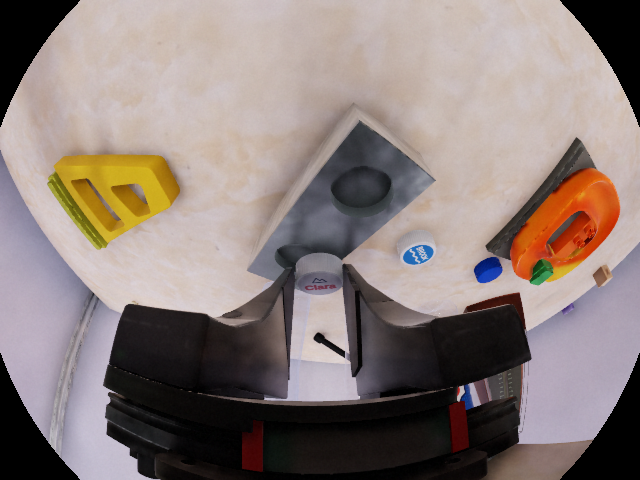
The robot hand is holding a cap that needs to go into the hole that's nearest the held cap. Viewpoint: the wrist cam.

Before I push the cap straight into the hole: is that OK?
Not yet. Swing the cap's tail end 4 degrees left, pivoting on its leading end. Move the cap 14.3 mm left and 0.9 mm to the near side. Then guide it straight in.
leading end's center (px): (319, 267)
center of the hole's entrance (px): (298, 259)
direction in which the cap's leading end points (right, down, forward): [-0.02, -0.75, 0.66]
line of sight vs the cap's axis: 56 degrees
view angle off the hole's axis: 54 degrees
